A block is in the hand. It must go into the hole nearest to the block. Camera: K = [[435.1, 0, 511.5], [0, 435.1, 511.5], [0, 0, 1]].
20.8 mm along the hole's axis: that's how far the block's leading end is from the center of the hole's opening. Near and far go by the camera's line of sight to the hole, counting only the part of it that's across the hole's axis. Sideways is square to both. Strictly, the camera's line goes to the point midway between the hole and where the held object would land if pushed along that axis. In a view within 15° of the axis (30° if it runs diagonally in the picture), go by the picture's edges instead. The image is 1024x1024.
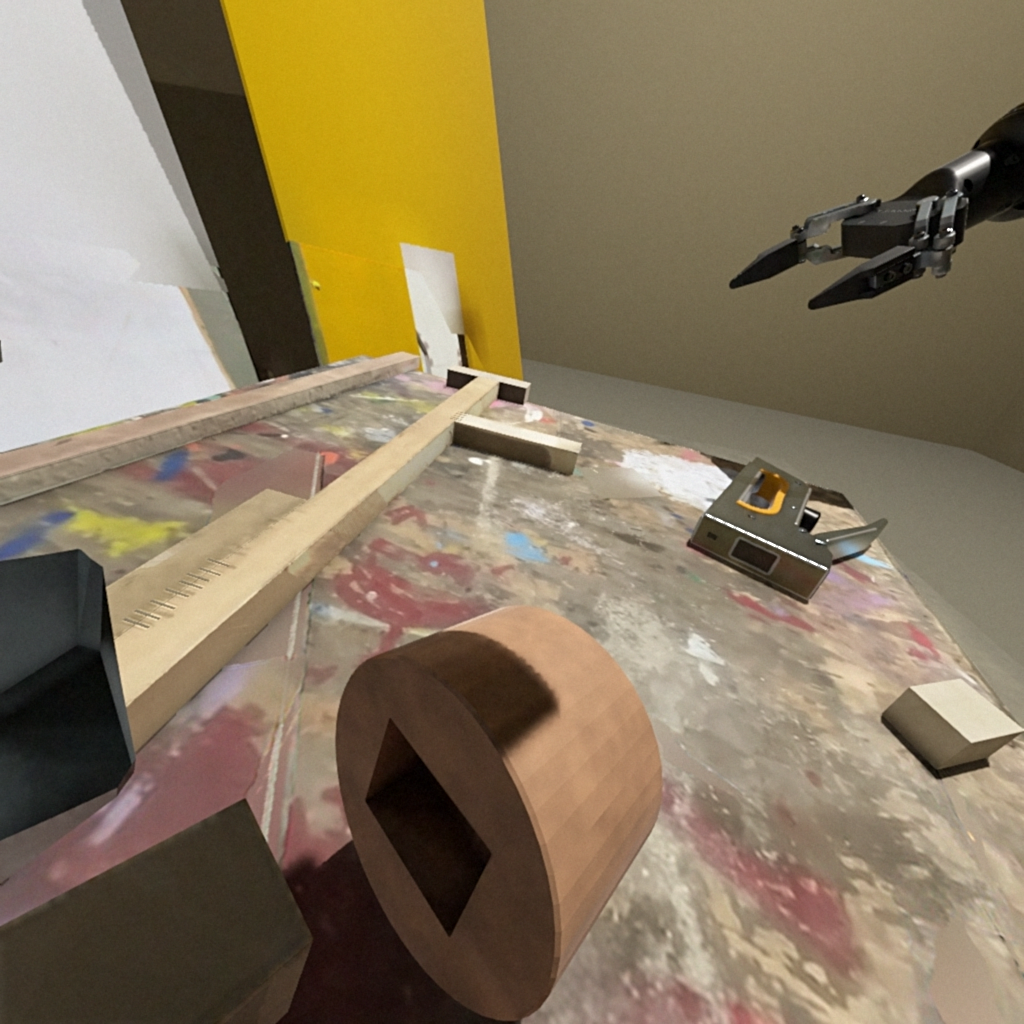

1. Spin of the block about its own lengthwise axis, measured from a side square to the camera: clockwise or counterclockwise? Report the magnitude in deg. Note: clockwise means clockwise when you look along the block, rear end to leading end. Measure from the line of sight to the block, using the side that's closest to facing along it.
Counterclockwise, 21 deg

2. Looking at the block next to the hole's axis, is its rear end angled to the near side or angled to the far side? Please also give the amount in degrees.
Near side, 3 deg

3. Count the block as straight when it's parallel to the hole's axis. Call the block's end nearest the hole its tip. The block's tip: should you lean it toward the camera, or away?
toward

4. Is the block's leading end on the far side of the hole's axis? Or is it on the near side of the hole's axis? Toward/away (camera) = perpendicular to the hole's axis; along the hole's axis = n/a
Far side

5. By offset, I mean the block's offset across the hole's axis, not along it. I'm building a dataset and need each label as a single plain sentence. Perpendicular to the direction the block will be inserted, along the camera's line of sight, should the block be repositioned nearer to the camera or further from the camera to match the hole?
It should be repositioned nearer to the camera.

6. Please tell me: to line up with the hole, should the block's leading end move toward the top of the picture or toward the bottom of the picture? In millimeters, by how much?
Down, 4 mm

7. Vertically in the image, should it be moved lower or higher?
Lower
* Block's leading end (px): [266, 899]
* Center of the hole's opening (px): [418, 823]
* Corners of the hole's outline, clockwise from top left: [389, 716], [492, 853], [449, 938], [364, 800]
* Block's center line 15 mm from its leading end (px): [136, 992]
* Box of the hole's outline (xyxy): [364, 716, 492, 938]
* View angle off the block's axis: 75 deg
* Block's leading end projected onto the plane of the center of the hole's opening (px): [387, 813]
